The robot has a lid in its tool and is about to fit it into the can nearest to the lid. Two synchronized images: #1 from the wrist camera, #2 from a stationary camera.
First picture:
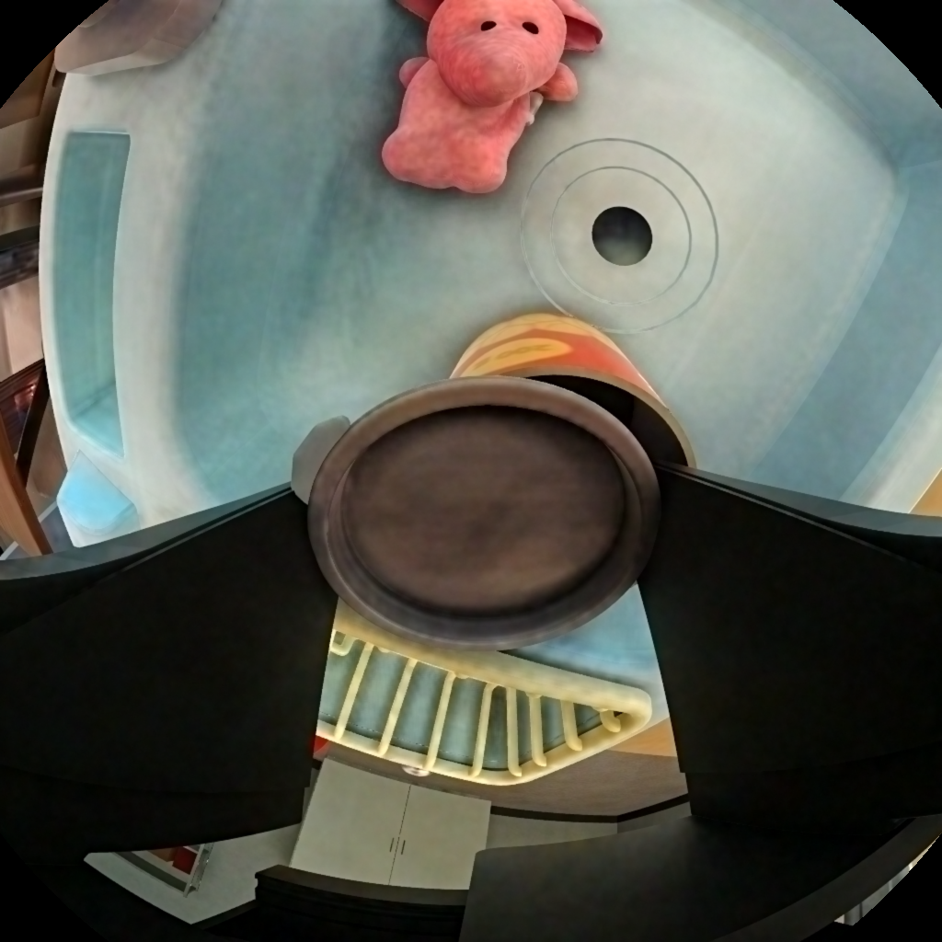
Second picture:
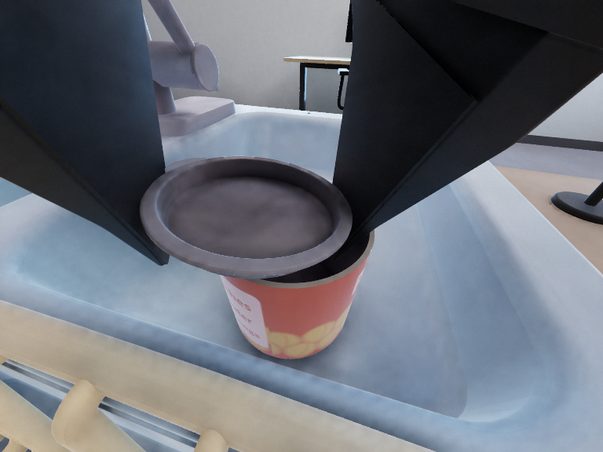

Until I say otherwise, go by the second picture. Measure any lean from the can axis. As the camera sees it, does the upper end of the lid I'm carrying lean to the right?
Yes
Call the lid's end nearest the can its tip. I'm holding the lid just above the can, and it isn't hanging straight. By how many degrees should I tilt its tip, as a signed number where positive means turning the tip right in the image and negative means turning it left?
8°
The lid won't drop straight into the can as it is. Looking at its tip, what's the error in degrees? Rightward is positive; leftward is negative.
-8°
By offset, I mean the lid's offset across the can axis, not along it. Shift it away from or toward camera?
Away
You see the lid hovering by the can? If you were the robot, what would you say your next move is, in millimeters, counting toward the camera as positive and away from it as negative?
-1 mm
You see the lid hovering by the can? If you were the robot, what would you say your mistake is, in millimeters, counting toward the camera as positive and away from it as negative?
+1 mm
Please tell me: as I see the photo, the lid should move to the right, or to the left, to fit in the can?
To the right
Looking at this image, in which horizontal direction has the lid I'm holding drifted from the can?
To the left.
